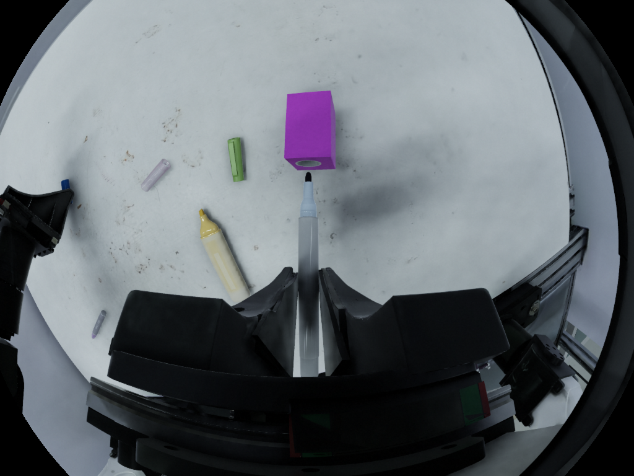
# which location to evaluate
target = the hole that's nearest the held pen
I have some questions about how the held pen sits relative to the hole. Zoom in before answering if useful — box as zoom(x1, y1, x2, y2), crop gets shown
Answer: zoom(240, 130, 360, 250)
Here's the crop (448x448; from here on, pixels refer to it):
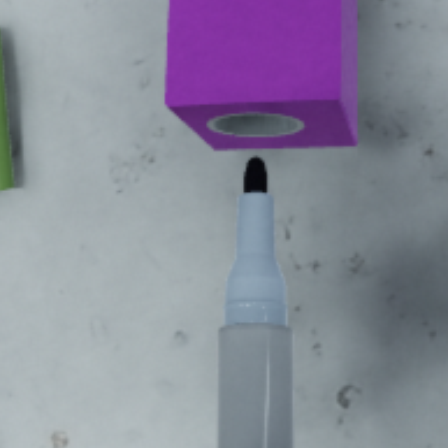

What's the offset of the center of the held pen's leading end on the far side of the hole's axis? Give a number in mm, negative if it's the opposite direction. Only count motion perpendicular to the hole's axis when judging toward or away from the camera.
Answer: -11

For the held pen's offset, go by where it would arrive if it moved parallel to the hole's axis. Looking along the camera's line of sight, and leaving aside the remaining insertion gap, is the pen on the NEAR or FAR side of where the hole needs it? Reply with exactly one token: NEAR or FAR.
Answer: NEAR

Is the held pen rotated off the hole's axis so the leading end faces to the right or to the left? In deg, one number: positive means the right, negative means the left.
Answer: 0

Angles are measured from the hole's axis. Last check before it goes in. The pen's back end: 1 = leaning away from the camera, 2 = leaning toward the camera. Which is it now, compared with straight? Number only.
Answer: 2

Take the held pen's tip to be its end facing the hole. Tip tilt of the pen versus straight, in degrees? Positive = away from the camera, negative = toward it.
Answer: +8°

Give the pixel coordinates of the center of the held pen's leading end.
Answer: [255, 157]

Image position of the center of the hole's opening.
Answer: [255, 125]

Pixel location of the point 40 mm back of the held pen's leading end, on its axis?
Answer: [255, 381]

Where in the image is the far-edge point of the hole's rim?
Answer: [255, 135]

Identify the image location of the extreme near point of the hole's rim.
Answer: [255, 114]

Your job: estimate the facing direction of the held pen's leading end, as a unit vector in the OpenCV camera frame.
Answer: [0.00, -1.00, 0.07]

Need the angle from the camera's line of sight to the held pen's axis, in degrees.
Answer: 70°

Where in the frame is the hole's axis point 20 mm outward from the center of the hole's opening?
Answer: [254, 228]

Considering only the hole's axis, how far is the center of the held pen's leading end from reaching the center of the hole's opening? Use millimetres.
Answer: 9 mm

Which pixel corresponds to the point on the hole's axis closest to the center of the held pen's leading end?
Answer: [255, 169]

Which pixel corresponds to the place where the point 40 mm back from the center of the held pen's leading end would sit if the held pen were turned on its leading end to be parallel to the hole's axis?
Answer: [253, 382]

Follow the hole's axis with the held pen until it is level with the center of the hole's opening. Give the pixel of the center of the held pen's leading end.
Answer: [256, 110]

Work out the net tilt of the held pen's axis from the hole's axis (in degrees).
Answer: 8°
